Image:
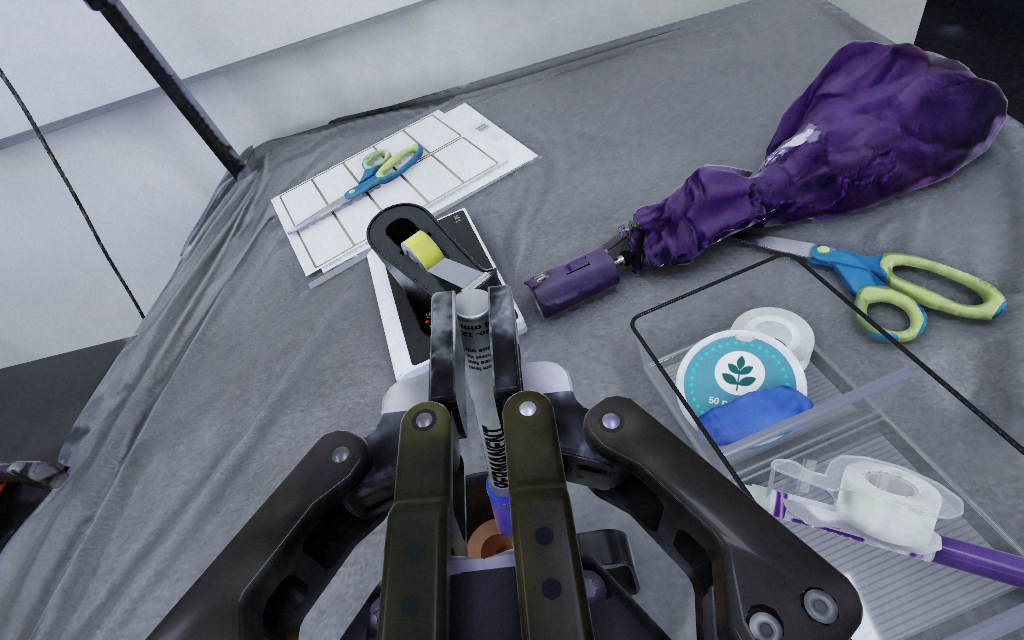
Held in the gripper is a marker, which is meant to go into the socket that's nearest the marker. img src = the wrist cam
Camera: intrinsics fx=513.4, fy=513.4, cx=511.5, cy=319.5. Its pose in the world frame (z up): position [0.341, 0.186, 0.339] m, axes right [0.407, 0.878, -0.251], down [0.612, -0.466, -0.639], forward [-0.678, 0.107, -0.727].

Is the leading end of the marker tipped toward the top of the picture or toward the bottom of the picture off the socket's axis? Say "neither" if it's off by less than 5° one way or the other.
neither
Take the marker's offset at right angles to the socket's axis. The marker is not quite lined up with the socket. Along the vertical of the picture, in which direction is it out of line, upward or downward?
Upward
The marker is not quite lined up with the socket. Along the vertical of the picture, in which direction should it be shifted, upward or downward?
Downward
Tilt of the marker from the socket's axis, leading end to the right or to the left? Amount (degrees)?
Left, 11°
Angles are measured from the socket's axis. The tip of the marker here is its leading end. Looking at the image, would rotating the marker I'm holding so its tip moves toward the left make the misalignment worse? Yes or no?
Yes
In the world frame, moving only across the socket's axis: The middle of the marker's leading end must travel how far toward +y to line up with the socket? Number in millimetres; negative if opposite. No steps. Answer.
-13.3
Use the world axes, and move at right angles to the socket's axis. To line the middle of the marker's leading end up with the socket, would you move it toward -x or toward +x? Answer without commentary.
+x
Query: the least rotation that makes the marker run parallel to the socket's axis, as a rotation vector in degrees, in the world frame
[10, -3, 0]
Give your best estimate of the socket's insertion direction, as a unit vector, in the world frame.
[0.00, 0.00, -1.00]
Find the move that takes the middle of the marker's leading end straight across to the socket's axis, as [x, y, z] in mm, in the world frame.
[8.1, -13.3, 0.0]
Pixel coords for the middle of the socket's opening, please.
x=496, y=551
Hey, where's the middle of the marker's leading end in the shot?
x=511, y=522
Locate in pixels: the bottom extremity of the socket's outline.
x=496, y=569
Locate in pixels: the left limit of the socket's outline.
x=480, y=552
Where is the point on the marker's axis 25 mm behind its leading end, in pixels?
x=507, y=502
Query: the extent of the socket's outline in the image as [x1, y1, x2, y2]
[480, 534, 513, 569]
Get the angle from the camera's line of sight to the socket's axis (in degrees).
23°
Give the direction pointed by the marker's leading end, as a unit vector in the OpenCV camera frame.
[0.07, 0.68, 0.73]
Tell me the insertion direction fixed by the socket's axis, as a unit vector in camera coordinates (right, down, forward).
[0.25, 0.64, 0.73]
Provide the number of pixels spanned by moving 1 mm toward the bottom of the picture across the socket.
2.0
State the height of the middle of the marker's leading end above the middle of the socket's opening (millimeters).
3.2 mm
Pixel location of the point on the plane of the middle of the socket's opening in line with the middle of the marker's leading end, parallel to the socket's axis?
x=512, y=524
